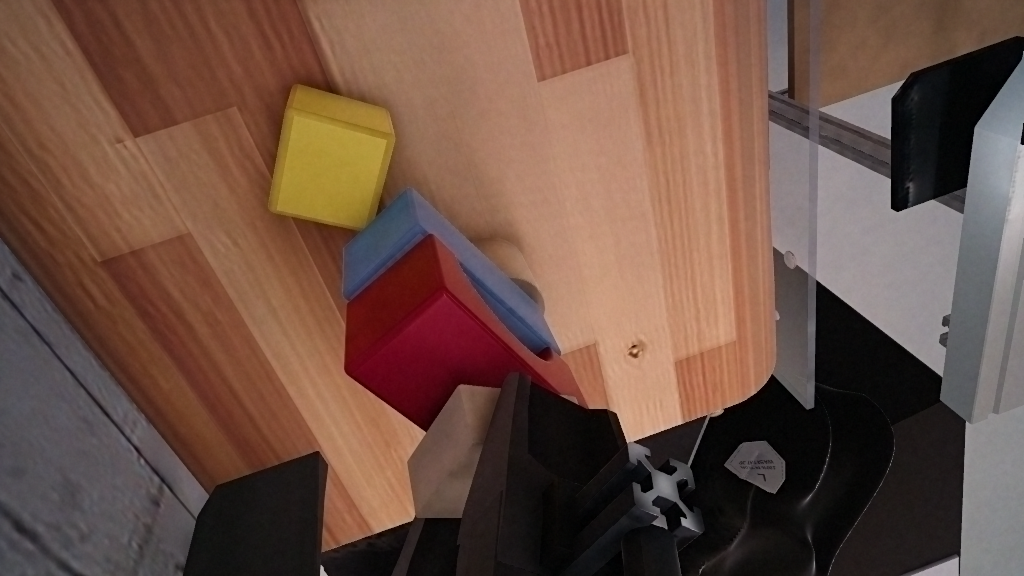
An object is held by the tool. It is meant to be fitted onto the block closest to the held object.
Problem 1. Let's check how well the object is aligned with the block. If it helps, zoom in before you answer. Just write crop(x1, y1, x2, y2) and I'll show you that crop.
crop(230, 96, 710, 576)
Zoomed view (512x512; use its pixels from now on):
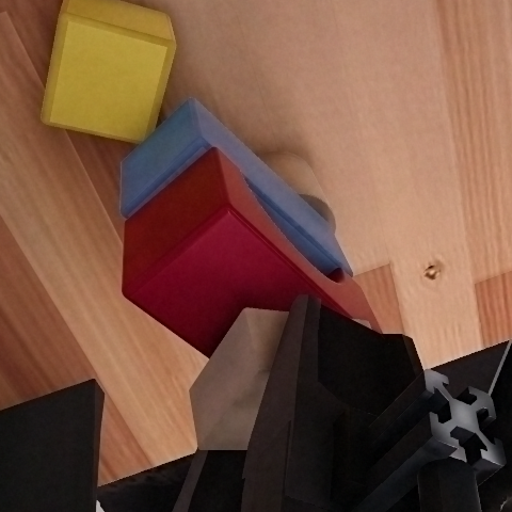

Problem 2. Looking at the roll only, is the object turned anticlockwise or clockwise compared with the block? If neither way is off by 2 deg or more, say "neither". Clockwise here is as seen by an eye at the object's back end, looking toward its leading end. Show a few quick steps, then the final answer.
Across its leading end, its midline runs from [213, 350] to [336, 358]
Matched to the block, that would run from [234, 331] to [315, 375]
So it's rolled about 27° anticlockwise
=> anticlockwise

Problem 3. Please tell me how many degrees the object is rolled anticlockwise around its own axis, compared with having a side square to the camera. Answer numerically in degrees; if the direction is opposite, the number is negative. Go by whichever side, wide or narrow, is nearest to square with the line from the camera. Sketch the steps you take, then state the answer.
Across its leading end, its midline runs from [213, 350] to [336, 358]
Square to the camera, that would run from [209, 374] to [345, 334]
So it's rolled about 35° clockwise
=> -35

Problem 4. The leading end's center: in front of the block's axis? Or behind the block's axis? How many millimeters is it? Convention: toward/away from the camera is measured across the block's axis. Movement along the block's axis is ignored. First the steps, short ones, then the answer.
Leading end at [278, 354], block at [270, 331]
Gap along the axis ≈ 6.0 mm
Pushed straight on, it lands at [273, 336]
Its miss has a component of 5.4 px away from the viewer
Scale that way ≈ 3.46 px/mm
Offset = 5.4 / 3.46 = 1.6 mm
=> 1.6 mm behind

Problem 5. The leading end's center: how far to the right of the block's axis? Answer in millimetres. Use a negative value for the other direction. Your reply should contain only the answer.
0.2

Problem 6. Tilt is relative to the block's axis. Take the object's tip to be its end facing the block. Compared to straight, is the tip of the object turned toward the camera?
Yes

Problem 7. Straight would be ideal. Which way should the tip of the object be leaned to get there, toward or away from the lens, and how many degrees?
Away from the lens, 15°
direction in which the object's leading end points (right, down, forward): [-0.26, -0.70, 0.67]
